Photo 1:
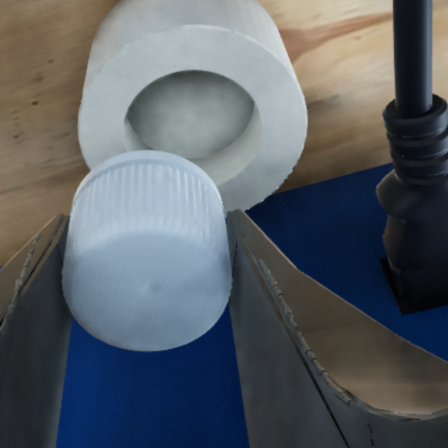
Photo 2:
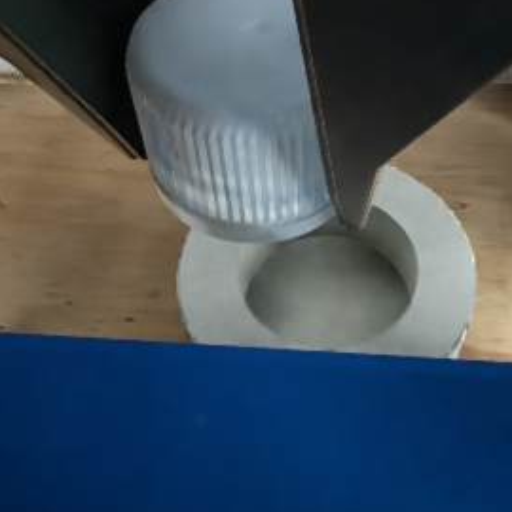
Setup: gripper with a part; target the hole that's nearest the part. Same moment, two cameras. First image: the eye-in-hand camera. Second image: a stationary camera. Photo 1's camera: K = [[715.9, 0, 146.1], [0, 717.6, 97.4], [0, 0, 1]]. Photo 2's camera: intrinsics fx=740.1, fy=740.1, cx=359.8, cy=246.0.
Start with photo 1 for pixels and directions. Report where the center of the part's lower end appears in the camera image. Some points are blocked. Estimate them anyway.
(147, 215)

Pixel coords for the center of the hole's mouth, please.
(192, 132)

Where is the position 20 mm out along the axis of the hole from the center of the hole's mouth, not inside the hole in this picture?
(196, 179)

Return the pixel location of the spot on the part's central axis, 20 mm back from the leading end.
(146, 279)

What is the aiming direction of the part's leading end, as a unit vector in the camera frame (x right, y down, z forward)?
[0.01, -0.45, 0.89]

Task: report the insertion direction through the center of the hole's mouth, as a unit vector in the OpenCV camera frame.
[0.01, -0.47, 0.88]

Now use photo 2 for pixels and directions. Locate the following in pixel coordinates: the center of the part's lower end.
(258, 159)

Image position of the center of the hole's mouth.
(328, 266)

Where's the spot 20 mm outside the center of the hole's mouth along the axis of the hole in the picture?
(328, 201)

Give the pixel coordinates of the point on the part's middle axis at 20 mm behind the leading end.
(248, 59)

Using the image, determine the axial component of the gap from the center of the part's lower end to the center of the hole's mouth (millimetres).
29 mm

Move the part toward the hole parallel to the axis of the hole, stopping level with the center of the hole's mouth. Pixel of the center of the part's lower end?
(269, 259)

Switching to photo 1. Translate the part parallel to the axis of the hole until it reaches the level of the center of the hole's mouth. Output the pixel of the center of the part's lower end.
(148, 142)

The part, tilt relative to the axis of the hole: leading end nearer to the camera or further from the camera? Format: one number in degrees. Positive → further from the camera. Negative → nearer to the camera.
1

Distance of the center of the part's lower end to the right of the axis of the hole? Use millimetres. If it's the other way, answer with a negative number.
-11

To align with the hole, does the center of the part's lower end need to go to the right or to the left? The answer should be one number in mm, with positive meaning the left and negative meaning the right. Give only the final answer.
-11

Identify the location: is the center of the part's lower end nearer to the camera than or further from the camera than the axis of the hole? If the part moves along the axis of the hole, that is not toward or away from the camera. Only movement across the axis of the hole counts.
further

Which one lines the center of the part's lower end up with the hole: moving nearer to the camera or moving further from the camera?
nearer
